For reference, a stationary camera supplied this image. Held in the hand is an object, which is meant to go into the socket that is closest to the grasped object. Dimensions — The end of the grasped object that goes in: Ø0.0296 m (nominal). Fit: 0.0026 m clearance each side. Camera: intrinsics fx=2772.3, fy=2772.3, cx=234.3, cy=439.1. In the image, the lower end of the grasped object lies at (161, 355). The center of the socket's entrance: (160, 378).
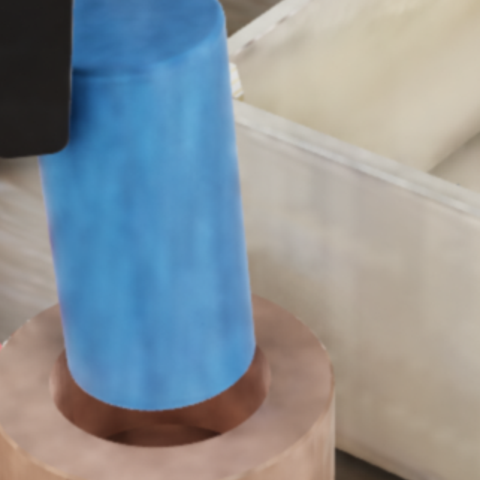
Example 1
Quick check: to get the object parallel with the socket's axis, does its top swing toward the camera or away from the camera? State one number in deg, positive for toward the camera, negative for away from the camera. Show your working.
If it were straight, the object would be seen about 53° from end-on
It's seen about 54° from end-on
Its top leans 54 - 53 = 1° away from the camera, so its lower end points toward the camera
Final answer: 1
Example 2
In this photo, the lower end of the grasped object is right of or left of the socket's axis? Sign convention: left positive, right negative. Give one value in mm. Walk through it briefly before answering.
Lower end at (161, 355), socket at (160, 378)
Gap along the axis ≈ 4.4 mm
Pushed straight in, it lands at (162, 377)
Its miss has a component of 2.6 px right
Scale that way ≈ 6.34 px/mm
Offset = 2.6 / 6.34 = 0.4 mm
Final answer: -0.4
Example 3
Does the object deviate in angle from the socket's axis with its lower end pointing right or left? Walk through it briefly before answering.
Lower end at (161, 355)
50 mm back along its center line: (130, 79)
If it were straight, that would be at (150, 80)
The difference has a component of 19.3 px left
At about 6.87 px/mm, that's 19.3 / 6.87 = 2.8 mm
Its top leans asin(2.8 / 50) = 3° that way, so its lower end points right
Final answer: Right
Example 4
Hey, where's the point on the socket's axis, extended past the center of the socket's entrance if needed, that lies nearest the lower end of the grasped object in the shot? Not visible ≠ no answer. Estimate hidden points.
(159, 356)
